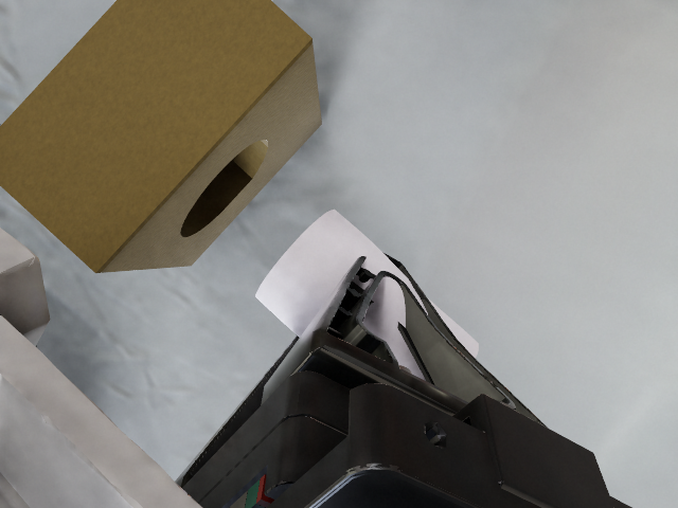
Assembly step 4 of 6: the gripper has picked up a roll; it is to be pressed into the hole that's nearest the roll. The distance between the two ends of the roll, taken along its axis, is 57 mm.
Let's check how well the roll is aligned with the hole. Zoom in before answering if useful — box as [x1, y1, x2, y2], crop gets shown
[110, 90, 450, 430]
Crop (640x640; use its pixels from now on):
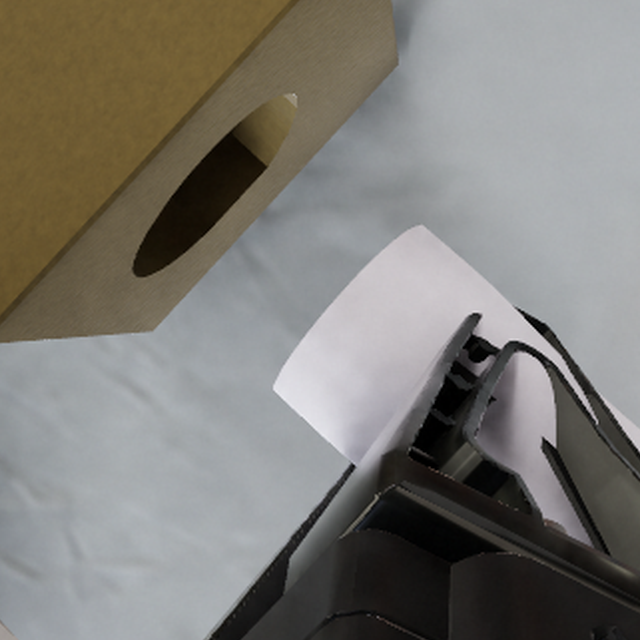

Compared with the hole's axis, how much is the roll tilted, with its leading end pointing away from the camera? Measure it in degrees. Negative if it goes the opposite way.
5

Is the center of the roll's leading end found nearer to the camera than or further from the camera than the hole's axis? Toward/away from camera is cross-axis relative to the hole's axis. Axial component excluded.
further

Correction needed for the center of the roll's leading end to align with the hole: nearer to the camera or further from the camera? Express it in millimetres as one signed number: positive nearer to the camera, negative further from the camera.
3.2

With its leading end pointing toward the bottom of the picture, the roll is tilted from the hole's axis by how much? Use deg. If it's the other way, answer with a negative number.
0

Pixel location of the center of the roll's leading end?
(349, 309)

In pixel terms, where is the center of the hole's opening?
(216, 187)

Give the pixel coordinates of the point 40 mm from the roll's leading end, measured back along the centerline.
(537, 481)

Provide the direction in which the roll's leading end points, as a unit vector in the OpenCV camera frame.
[-0.74, -0.67, 0.08]

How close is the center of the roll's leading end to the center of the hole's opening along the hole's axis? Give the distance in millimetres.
27.8 mm

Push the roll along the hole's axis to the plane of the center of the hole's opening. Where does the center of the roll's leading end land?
(220, 190)

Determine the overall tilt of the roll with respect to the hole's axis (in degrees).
5 degrees
